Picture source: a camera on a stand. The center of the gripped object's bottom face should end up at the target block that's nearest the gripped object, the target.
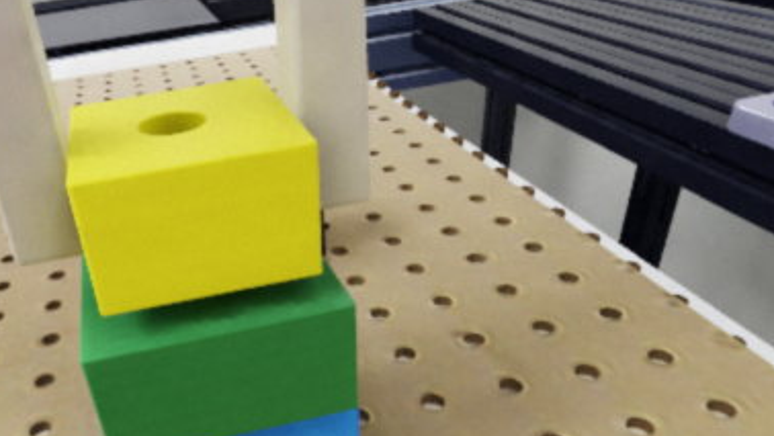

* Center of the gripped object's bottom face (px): (197, 240)
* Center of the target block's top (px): (200, 263)
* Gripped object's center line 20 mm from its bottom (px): (185, 164)
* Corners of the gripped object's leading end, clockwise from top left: (96, 214), (269, 183), (325, 274), (101, 318)
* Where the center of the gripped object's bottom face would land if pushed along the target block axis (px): (201, 263)
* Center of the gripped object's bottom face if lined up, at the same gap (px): (196, 241)
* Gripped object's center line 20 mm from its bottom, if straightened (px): (184, 164)
